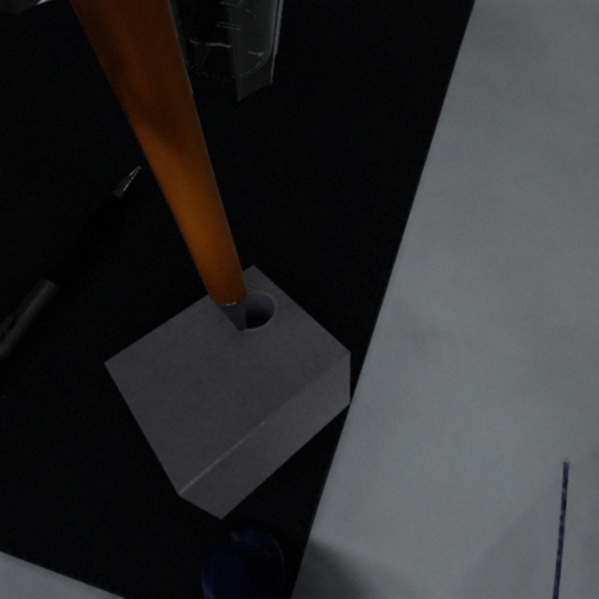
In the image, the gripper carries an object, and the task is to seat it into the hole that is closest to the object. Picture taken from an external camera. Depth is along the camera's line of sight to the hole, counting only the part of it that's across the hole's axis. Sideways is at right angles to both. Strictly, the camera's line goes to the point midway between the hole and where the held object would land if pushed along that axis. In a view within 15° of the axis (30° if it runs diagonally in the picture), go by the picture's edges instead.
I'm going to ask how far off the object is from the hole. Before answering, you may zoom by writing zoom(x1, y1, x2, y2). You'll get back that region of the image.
zoom(180, 240, 350, 410)
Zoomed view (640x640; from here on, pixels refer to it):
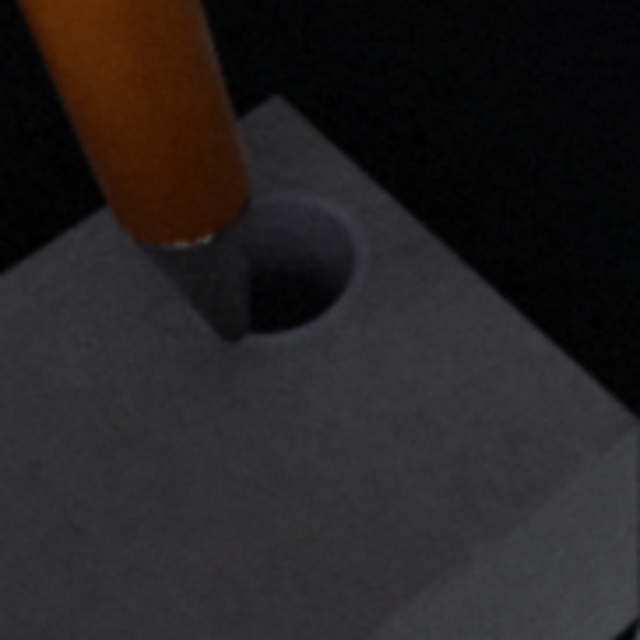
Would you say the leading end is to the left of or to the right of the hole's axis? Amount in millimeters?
4.8 mm left
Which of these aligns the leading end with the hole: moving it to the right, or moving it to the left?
Right
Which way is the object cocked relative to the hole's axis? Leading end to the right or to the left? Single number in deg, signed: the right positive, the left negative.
-1.1
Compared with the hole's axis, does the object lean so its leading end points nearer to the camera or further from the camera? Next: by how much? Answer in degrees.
1.0 degrees further
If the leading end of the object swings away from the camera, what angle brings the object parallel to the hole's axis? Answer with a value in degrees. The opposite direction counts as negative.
-1.0
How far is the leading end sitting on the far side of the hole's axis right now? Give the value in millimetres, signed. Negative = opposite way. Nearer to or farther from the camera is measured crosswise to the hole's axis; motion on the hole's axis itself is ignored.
-5.6
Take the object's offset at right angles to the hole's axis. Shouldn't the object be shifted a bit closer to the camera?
No
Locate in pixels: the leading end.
(234, 331)
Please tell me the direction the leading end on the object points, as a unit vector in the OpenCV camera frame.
[0.08, 0.60, 0.79]
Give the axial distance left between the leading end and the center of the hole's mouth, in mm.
0.9
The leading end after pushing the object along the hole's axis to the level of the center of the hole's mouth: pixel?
(236, 337)
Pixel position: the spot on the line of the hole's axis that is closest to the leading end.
(271, 258)
